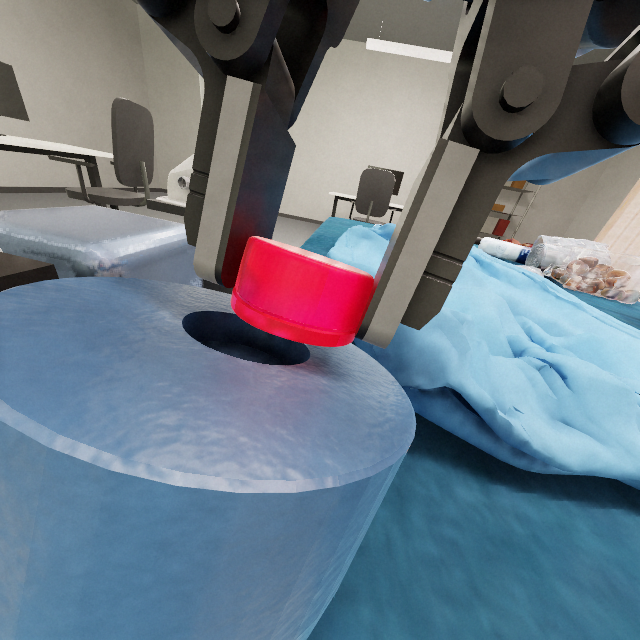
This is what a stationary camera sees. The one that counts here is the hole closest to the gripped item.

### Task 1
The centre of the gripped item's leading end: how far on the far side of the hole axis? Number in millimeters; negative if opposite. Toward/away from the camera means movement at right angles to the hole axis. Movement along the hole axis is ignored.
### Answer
-2.3
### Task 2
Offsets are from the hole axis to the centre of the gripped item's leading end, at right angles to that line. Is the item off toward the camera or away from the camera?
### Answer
toward the camera
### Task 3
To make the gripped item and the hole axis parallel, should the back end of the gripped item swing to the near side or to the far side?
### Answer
Far side
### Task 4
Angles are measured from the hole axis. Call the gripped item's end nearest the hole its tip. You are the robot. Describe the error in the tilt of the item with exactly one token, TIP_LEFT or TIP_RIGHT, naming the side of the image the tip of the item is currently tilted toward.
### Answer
TIP_RIGHT
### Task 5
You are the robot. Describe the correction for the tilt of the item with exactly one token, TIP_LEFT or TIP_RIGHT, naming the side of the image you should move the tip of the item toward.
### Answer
TIP_LEFT
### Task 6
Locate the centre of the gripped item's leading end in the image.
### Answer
x=294, y=317
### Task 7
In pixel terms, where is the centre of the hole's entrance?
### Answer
x=251, y=334
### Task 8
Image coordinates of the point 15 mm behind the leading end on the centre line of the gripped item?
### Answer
x=313, y=259
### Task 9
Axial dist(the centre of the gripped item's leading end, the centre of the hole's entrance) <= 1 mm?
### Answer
No
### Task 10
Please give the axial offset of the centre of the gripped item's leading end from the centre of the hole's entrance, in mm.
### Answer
8.5 mm
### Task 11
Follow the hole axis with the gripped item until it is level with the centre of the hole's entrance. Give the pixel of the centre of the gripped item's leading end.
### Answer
x=283, y=347
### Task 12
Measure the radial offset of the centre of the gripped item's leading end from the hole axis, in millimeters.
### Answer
9.3 mm
